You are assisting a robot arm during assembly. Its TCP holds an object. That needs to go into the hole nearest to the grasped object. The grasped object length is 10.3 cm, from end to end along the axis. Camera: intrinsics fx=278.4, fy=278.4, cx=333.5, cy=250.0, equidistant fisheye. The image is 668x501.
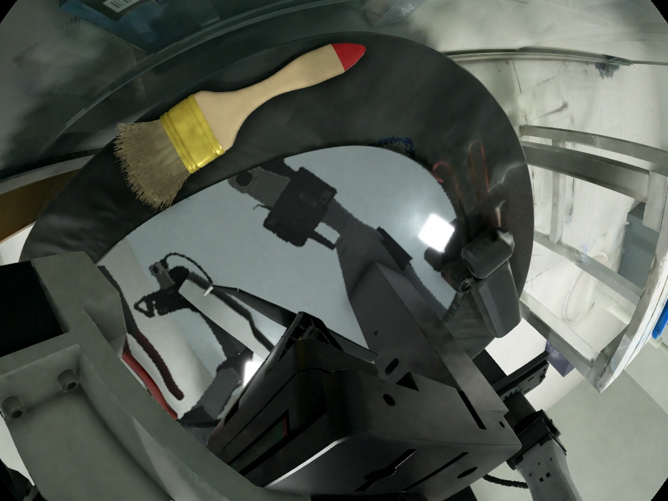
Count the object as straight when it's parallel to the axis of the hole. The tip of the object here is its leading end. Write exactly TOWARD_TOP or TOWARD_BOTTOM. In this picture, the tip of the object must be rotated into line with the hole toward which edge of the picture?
TOWARD_TOP
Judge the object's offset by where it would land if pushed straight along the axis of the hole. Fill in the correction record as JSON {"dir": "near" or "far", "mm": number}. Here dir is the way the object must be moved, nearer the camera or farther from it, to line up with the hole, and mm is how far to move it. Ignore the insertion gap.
{"dir": "near", "mm": 3.3}
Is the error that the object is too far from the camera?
Yes
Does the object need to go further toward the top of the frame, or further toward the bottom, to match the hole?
Further toward the bottom
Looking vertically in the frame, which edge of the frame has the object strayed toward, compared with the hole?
The top edge
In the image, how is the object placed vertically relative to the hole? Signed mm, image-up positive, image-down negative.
+2.4 mm
